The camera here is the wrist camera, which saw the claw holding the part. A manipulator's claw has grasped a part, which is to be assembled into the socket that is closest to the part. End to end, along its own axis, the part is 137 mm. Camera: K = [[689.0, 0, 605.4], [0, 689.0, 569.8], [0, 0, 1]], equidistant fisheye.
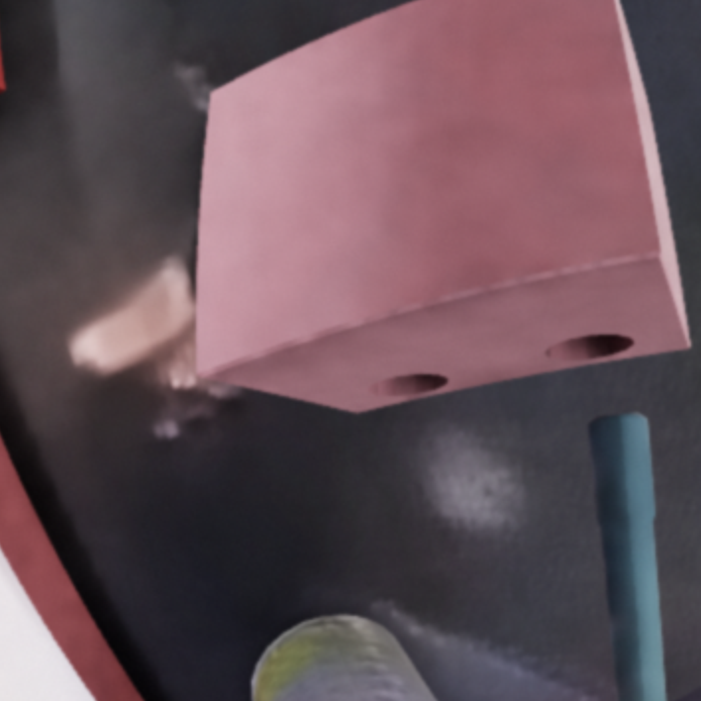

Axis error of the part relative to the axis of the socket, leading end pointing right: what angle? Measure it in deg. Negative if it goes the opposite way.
2
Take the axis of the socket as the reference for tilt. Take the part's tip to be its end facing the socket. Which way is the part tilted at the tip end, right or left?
Right
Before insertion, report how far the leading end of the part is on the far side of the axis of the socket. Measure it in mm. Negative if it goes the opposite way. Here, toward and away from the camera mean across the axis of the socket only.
9
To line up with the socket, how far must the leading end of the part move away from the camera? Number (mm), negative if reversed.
-9
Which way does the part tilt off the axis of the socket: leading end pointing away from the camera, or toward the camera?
toward
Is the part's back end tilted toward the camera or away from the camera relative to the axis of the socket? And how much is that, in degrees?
9 degrees away
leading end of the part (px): (616, 414)
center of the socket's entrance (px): (589, 348)
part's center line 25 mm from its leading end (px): (628, 547)
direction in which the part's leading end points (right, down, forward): [-0.09, -0.97, -0.21]
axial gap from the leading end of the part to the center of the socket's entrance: 11 mm
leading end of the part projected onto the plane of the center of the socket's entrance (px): (609, 358)
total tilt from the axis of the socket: 9 degrees
